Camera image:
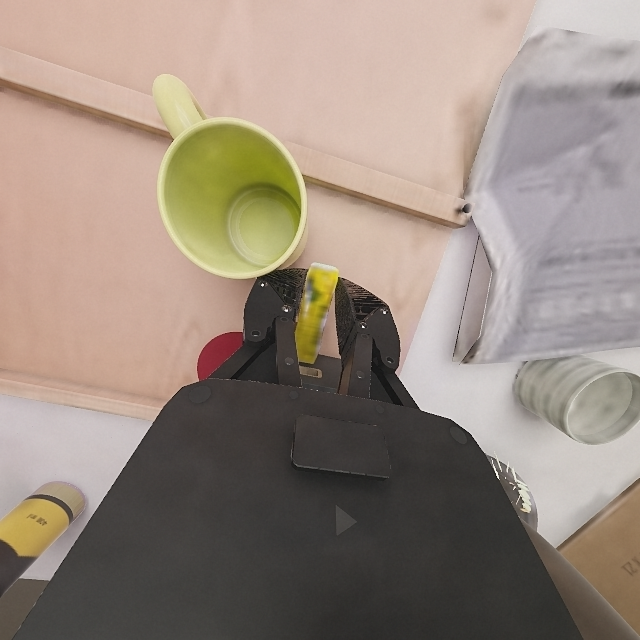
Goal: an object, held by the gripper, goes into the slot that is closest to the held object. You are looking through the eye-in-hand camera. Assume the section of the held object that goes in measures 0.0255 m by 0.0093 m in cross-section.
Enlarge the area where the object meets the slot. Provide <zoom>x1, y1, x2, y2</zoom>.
<zoom>240, 260, 380, 400</zoom>
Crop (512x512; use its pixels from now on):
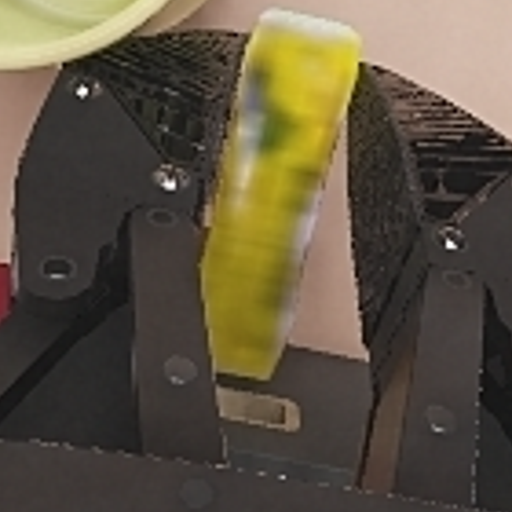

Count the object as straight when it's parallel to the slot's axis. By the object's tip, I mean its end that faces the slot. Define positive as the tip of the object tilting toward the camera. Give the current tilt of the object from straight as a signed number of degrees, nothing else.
-15

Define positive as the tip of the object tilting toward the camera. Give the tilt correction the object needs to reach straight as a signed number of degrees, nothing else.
15

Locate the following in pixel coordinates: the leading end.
(229, 365)

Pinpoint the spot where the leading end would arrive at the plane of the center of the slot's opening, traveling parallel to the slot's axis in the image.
(226, 377)

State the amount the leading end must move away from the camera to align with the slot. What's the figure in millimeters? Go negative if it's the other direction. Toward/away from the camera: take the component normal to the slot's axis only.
-14.0

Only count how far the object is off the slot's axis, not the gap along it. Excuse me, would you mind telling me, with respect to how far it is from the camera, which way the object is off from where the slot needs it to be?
Too far from the camera

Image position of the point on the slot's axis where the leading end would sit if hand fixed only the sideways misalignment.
(230, 390)

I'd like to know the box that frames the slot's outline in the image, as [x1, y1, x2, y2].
[165, 379, 286, 426]

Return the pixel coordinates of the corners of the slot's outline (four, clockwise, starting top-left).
(171, 379), (284, 402), (286, 426), (165, 403)

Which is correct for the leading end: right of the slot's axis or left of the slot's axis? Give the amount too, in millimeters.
1.7 mm left

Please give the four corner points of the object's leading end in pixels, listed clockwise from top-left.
(188, 347), (271, 362), (270, 384), (184, 368)

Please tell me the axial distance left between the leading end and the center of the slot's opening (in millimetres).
3.4

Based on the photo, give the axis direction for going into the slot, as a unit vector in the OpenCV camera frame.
[-0.23, 0.95, 0.23]

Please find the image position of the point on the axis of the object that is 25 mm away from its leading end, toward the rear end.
(247, 286)

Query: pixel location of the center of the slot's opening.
(227, 402)

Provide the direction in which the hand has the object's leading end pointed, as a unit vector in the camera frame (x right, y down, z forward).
[-0.22, 0.85, 0.47]
